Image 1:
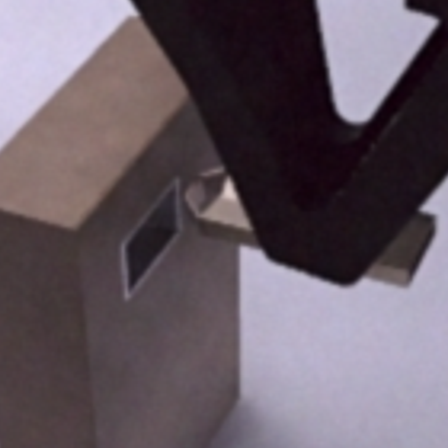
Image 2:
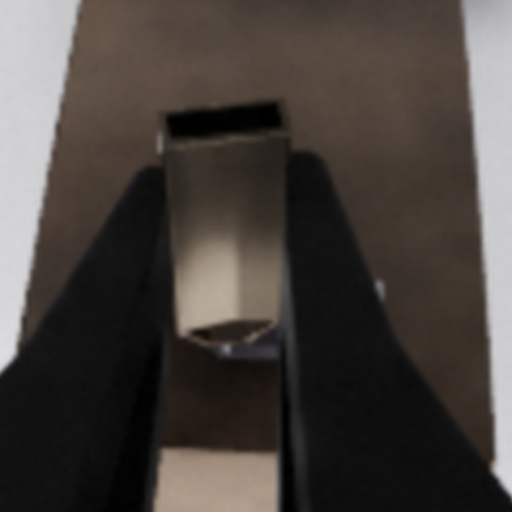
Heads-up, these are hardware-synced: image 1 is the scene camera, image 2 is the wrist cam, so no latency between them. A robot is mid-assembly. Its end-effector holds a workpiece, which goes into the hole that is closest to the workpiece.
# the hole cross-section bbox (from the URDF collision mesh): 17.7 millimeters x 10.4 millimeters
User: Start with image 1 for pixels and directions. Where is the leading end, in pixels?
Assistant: (192, 194)
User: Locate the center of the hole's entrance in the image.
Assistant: (152, 238)
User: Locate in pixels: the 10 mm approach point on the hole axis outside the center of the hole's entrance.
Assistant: (210, 253)
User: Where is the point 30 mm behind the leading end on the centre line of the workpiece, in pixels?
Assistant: (373, 240)
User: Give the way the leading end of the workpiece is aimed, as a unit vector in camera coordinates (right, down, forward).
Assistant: [-0.83, -0.27, 0.49]
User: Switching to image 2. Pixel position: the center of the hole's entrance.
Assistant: (300, 318)
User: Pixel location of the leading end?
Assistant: (227, 329)
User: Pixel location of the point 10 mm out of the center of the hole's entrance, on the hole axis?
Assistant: (303, 271)
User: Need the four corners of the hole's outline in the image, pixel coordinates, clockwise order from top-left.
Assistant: (228, 278), (375, 284), (375, 359), (222, 353)
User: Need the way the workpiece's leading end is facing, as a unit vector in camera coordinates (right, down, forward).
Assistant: [0.02, 0.60, 0.80]
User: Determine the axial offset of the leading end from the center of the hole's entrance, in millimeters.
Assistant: 3.0 mm
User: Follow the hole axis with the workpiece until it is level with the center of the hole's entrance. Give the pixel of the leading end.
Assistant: (227, 342)
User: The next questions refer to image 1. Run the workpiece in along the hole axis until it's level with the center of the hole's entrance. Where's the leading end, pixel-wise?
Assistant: (175, 190)
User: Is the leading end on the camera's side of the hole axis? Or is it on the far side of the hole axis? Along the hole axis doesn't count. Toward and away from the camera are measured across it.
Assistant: Far side
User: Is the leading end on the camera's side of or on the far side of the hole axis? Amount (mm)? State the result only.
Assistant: Far side, 3.9 mm
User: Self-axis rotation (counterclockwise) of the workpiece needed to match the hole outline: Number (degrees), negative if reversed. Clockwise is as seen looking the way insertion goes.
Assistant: -11
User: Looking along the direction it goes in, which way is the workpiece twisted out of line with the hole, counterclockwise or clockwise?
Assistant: It's twisted 11° counterclockwise out of line.
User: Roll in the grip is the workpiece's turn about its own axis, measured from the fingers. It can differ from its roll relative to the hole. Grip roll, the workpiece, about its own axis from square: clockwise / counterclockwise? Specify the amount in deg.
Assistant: Counterclockwise, 10°
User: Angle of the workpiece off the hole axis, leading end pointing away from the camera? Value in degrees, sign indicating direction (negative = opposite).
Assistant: 1
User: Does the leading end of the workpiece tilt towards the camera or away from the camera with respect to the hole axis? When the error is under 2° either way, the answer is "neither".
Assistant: neither
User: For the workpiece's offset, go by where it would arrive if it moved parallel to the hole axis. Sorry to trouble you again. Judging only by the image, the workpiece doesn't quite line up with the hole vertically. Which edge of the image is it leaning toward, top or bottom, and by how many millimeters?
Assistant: Top, 8.2 mm
